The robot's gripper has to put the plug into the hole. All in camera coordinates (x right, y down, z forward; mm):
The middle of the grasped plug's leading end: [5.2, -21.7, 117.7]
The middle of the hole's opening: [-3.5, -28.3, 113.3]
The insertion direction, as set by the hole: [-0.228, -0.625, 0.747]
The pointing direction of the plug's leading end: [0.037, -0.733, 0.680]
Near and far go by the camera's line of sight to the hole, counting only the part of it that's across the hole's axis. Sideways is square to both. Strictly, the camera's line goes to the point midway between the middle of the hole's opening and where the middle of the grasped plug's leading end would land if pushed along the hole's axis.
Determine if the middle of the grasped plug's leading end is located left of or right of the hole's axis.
Right

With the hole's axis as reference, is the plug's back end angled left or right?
Left

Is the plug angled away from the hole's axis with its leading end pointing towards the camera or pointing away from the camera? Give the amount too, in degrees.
0°

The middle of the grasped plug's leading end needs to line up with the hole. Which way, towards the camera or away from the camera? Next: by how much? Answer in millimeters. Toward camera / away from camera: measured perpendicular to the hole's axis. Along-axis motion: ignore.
Towards, 10.6 mm
